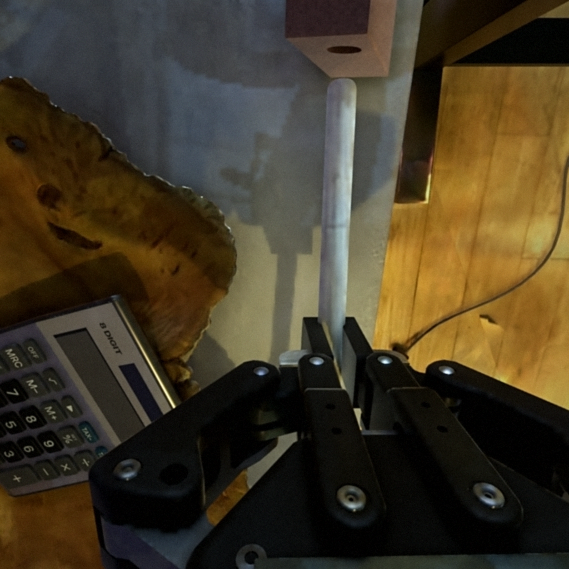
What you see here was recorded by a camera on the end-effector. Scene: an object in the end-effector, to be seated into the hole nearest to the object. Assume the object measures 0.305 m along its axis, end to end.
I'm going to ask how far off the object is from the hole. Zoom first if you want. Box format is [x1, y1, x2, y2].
[270, 0, 430, 160]
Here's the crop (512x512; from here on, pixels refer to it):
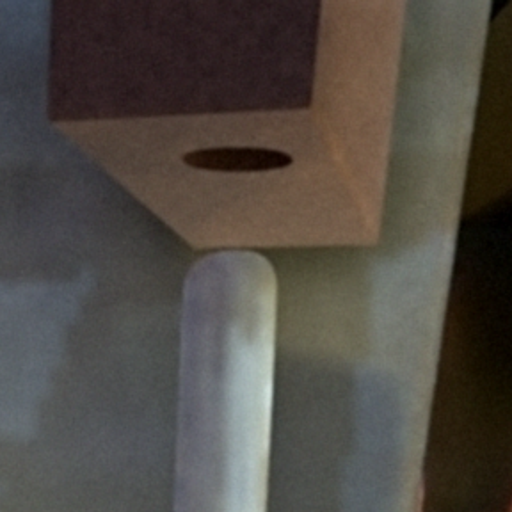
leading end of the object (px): (231, 254)
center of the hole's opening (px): (236, 159)
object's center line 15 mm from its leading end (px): (226, 385)
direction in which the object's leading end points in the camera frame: [0.02, -0.99, -0.15]
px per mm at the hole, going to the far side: 2.3

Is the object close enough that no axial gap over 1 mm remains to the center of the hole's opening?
no
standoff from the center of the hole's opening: 10.5 mm
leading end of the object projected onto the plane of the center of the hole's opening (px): (239, 154)
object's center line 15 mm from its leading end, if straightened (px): (220, 389)
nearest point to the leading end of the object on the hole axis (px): (228, 258)

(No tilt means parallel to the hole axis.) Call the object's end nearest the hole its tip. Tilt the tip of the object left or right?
Right

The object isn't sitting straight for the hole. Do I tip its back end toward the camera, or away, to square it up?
Away

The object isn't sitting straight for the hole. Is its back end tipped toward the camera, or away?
Toward

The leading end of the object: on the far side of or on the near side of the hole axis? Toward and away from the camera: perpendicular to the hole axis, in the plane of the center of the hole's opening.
near side
